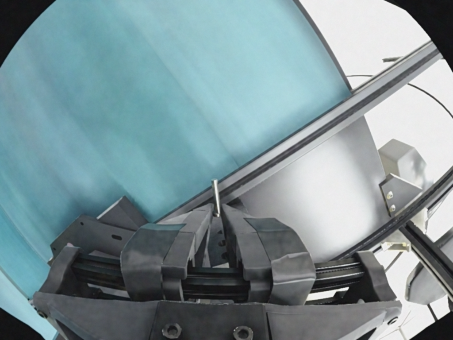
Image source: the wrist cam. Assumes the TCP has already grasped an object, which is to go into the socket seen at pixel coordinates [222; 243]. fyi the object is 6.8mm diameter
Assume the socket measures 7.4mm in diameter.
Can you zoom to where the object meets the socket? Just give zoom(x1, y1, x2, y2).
zoom(160, 180, 260, 280)
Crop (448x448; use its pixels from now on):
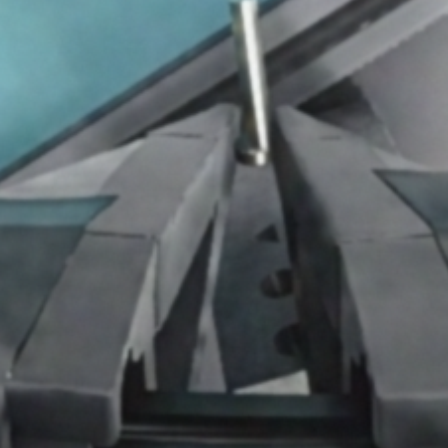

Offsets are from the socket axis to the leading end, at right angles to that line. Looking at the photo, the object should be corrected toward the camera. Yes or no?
Yes

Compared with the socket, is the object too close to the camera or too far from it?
Too far

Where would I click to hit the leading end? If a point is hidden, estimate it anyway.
x=255, y=156

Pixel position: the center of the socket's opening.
x=280, y=283

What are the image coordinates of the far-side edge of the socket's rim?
x=276, y=271

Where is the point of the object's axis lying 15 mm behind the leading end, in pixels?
x=244, y=74

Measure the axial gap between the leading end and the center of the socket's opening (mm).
21.6

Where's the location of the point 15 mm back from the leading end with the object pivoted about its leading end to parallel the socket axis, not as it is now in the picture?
x=230, y=77

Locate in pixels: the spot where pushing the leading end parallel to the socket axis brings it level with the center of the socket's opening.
x=288, y=258
